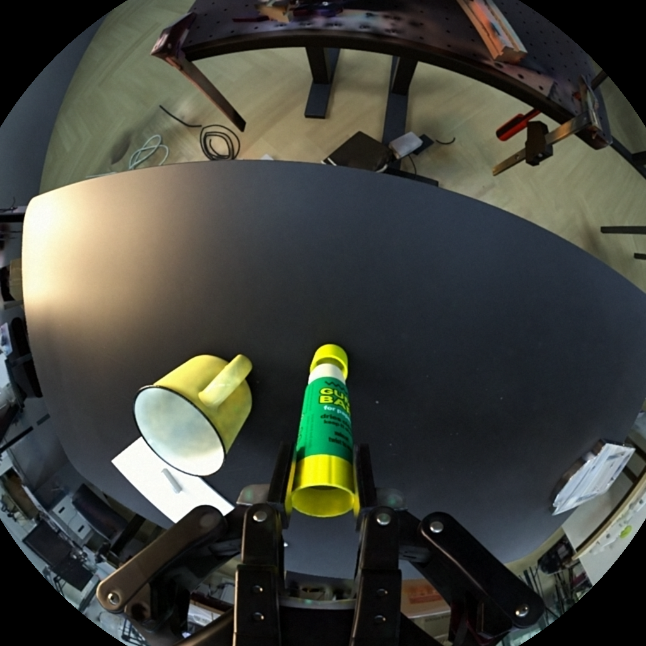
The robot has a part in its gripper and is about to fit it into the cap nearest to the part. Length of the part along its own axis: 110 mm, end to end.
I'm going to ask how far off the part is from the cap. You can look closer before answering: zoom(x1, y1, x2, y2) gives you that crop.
zoom(210, 290, 370, 450)
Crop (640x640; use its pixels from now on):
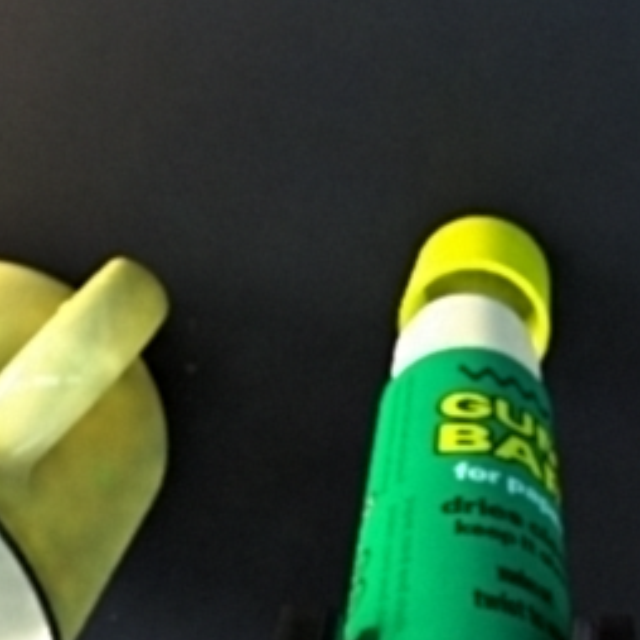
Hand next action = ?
Tilt the part's rear end 4° to the left and 4° nearer to the camera, pivoting on its leading end. Move the part 2 mm further from the camera. Then guide it straight in.
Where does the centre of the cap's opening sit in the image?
[473, 329]
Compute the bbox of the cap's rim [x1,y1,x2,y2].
[406, 267, 541, 389]
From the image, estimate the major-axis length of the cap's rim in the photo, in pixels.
135 px
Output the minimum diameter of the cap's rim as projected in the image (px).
119 px
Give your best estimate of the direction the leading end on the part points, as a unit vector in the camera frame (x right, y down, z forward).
[0.03, -0.32, 0.95]
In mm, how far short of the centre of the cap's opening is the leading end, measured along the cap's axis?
12 mm
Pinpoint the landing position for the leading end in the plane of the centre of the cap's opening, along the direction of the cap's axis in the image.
[472, 322]
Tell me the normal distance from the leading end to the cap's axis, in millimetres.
2 mm
